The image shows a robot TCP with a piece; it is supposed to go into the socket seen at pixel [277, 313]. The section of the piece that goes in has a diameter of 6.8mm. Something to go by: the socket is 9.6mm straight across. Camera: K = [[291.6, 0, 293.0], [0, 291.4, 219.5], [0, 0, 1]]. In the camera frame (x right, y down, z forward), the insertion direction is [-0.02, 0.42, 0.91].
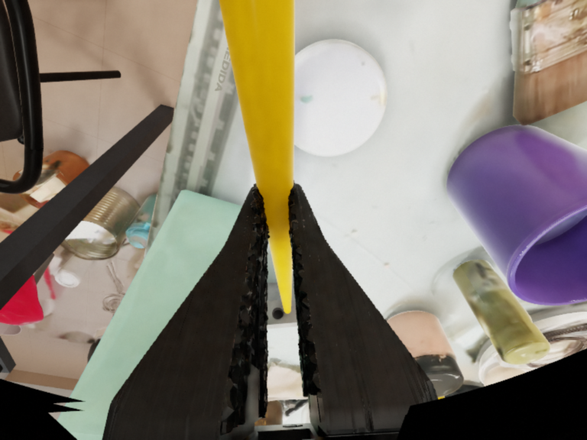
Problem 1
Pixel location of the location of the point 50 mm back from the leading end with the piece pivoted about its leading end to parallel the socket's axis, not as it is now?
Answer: [287, 299]
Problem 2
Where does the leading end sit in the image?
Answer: [287, 309]
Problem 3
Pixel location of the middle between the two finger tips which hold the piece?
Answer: [276, 192]
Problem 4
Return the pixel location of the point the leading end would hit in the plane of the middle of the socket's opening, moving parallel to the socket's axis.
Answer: [287, 310]
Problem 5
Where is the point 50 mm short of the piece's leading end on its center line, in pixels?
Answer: [285, 291]
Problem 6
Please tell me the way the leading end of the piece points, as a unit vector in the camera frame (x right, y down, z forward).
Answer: [0.01, 0.52, 0.85]
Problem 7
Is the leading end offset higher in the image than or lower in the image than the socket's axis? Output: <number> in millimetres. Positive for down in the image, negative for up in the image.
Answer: -3
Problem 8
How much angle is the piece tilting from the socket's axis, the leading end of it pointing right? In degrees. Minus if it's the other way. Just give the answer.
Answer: 1
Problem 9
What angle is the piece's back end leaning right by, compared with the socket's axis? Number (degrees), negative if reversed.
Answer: -1
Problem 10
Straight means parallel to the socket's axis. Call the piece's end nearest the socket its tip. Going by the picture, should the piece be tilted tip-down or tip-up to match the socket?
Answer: tip-up
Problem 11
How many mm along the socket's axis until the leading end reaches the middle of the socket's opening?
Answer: Unclear from nearly end-on: roughly 0 to 11 mm. A side view would settle it.
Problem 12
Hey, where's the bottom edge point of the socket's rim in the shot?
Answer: [277, 319]
